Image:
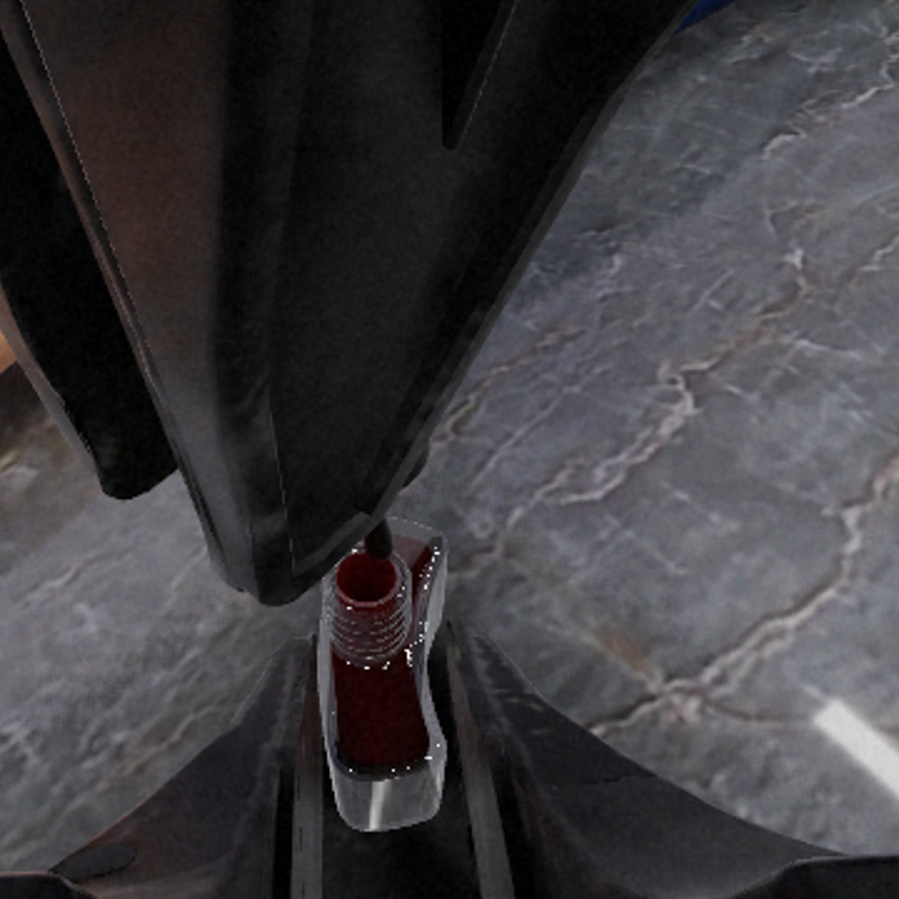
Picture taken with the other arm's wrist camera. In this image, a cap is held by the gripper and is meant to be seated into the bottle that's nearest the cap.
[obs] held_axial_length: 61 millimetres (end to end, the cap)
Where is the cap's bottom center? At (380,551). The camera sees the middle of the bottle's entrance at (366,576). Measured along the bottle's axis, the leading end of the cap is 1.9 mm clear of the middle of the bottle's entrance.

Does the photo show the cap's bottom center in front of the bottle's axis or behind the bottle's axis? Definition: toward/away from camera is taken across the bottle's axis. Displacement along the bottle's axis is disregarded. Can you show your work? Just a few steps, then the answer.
Bottom at (380,551), bottle at (366,576)
Gap along the axis ≈ 1.9 mm
Pushed straight in, it lands at (380,558)
Its miss has a component of 16.3 px away from the viewer
Scale that way ≈ 6.62 px/mm
Offset = 16.3 / 6.62 = 2.5 mm
Final answer: Behind

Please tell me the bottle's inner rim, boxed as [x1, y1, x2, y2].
[337, 552, 394, 601]

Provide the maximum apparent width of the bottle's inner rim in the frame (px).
57 px

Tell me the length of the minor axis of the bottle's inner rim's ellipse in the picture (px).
49 px

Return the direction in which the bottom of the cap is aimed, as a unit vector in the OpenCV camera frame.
[0.13, 0.53, 0.84]

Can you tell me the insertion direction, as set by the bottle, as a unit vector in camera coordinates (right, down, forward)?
[0.08, 0.60, 0.80]

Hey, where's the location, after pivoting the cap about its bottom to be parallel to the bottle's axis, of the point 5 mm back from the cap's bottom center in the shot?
(378,529)
